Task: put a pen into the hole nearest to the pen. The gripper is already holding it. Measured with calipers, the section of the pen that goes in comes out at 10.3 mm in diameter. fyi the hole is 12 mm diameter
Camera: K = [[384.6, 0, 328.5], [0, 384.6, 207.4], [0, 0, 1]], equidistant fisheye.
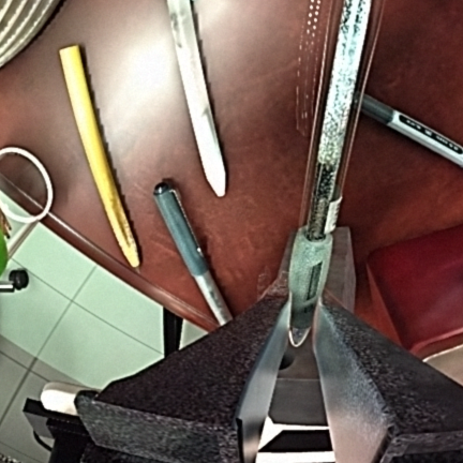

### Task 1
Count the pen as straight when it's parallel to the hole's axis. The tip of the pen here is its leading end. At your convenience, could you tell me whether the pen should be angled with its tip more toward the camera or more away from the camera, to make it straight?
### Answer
Toward
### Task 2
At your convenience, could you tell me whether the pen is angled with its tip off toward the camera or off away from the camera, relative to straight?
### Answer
Away
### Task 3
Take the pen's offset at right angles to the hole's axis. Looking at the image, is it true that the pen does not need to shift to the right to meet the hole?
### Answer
Yes
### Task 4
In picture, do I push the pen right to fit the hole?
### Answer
No
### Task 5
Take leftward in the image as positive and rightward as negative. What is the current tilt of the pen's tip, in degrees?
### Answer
13°
